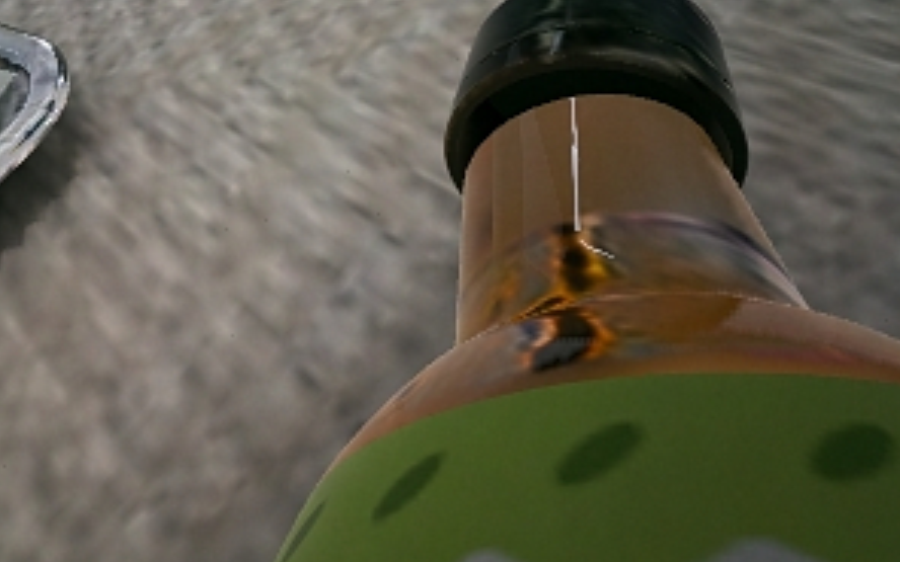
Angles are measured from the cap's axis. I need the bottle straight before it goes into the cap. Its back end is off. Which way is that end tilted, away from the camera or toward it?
Toward the camera.
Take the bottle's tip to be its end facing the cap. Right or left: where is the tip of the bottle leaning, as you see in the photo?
left
